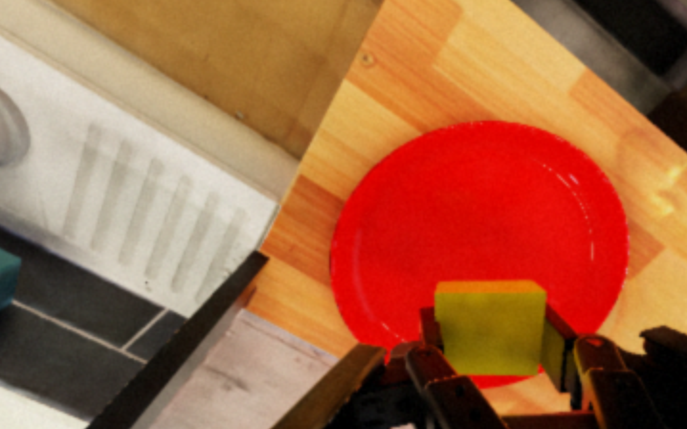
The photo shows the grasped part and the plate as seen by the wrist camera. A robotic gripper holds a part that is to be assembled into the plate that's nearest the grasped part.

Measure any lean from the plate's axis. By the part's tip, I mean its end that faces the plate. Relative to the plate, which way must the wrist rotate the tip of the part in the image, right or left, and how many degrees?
Left, 5 degrees
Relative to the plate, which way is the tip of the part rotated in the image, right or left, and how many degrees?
Right, 5 degrees
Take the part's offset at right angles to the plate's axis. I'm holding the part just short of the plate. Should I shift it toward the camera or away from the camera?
I should shift it away from the camera.
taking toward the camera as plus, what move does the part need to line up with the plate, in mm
-14 mm
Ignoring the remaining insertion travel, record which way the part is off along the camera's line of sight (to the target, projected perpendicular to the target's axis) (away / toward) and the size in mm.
Toward, 14 mm
